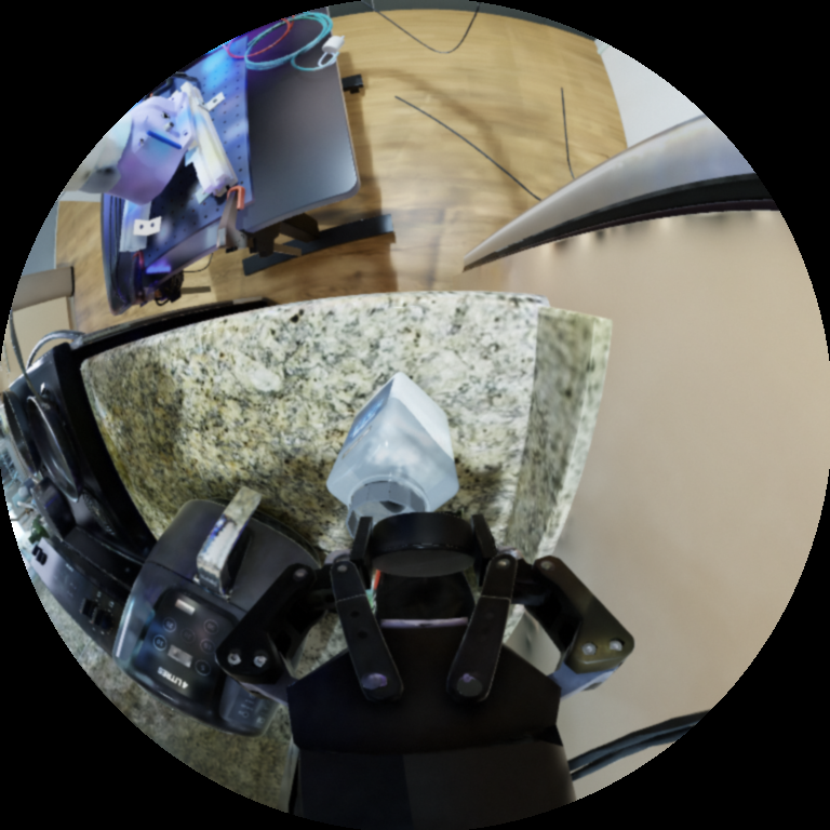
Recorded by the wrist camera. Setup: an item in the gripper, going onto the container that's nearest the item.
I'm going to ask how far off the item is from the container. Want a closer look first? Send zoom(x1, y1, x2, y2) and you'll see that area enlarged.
zoom(290, 390, 530, 630)
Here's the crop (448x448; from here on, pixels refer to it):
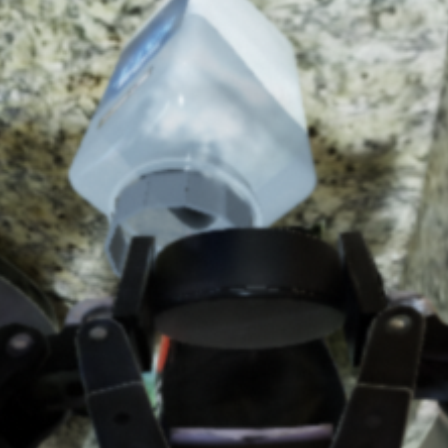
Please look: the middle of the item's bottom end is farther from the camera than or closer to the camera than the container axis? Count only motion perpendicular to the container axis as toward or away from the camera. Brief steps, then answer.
Leading end at [248, 267], container at [179, 258]
Gap along the axis ≈ 12.2 mm
Pushed straight on, it lands at [247, 238]
Its miss has a component of 24.6 px closer to the camera
Scale that way ≈ 2.12 px/mm
Offset = 24.6 / 2.12 = 11.6 mm
Answer: Closer
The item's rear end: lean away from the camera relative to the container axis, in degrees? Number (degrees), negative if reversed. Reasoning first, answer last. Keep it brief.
Leading end at [248, 267]
10 mm back along its center line: [248, 298]
If it were straight, that would be at [248, 292]
The difference has a component of 7.2 px farther from the camera
At about 2.15 px/mm, that's 7.2 / 2.15 = 3.3 mm
Its rear end leans asin(3.3 / 10) = 19° that way, so its leading end points closer to the camera
Answer: 19
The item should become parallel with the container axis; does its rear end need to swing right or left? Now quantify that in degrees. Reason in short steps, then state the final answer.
Leading end at [248, 267]
10 mm back along its center line: [248, 298]
If it were straight, that would be at [248, 292]
The difference has a component of 1.5 px right
At about 3.53 px/mm, that's 1.5 / 3.53 = 0.4 mm
Its rear end leans asin(0.4 / 10) = 2° that way, so its leading end points left
Answer: 2 degrees left
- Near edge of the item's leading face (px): [258, 225]
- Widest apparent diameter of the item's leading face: 186 px
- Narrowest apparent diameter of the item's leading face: 70 px
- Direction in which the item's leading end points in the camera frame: [0.00, -0.70, 0.72]
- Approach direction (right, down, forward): [0.02, -0.42, 0.91]
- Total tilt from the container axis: 20 degrees
